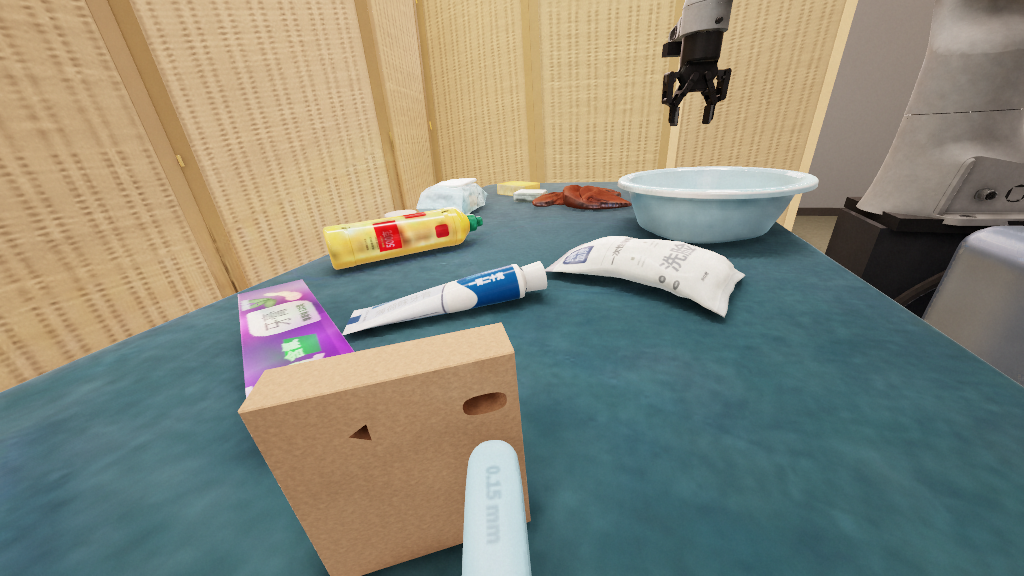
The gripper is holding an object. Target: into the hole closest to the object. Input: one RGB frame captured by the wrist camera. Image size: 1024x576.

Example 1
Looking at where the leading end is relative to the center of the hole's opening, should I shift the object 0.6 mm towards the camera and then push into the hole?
No. Tilt the object's rear end 11° right, pivoting on its leading end. Then make that move, and guide it straight in.
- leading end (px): [493, 441]
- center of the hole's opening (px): [485, 403]
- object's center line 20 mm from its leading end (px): [493, 505]
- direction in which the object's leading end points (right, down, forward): [-0.05, -0.42, 0.91]
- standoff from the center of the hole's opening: 16.2 mm
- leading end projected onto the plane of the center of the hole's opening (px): [484, 405]
